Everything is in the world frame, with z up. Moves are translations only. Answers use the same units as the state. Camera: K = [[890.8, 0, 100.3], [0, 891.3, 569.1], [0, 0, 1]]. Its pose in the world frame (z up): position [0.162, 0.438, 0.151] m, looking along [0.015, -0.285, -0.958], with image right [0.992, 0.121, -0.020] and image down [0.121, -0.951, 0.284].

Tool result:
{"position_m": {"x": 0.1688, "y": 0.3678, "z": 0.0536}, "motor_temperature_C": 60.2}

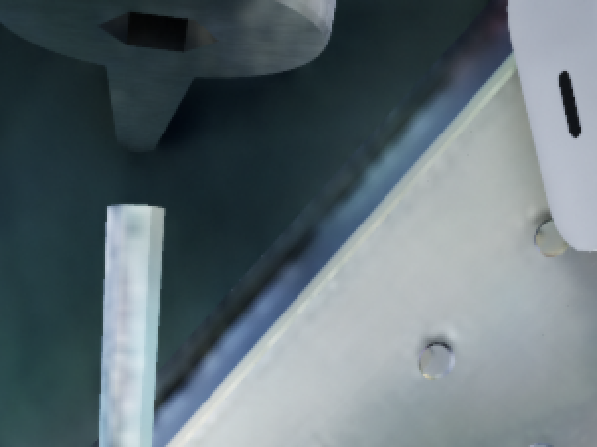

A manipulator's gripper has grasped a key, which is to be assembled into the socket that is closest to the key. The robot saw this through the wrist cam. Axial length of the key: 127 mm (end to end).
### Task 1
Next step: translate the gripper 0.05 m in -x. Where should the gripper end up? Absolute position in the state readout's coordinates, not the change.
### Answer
{"x": 0.1188, "y": 0.3678, "z": 0.0536}
